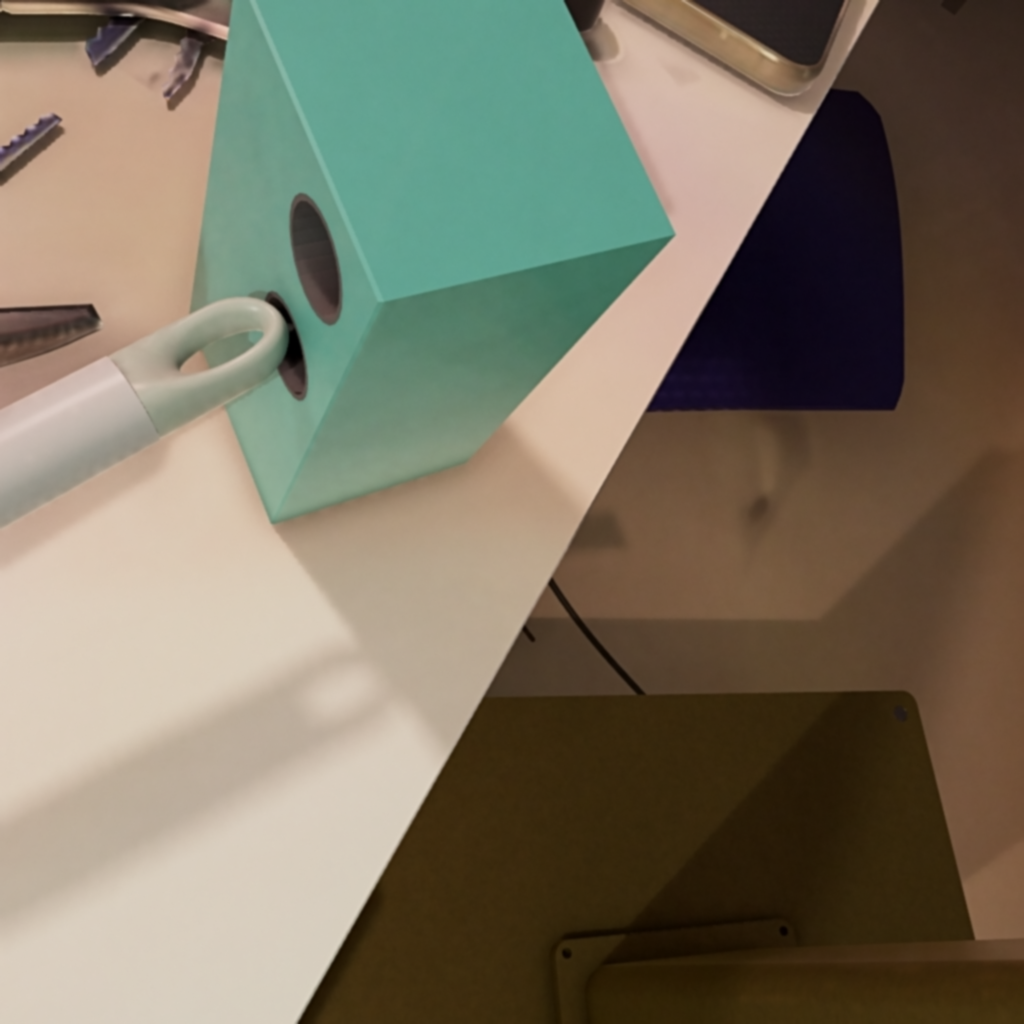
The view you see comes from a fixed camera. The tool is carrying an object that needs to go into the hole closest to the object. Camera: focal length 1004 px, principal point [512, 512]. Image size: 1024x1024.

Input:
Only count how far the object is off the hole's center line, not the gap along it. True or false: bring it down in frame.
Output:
True
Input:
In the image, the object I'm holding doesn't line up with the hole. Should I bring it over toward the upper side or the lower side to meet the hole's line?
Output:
lower
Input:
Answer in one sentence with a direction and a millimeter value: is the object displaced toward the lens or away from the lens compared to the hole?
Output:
It is displaced 5.0 mm toward the lens.
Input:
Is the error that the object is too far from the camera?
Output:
No
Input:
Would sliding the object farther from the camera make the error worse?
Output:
No
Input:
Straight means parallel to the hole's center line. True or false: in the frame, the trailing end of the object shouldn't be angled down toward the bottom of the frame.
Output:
True
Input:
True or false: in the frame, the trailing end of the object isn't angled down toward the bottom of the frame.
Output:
False
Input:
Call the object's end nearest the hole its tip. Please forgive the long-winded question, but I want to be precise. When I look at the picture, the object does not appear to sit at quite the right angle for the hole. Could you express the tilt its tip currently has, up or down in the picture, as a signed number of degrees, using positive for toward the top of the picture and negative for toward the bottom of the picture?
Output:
+14°
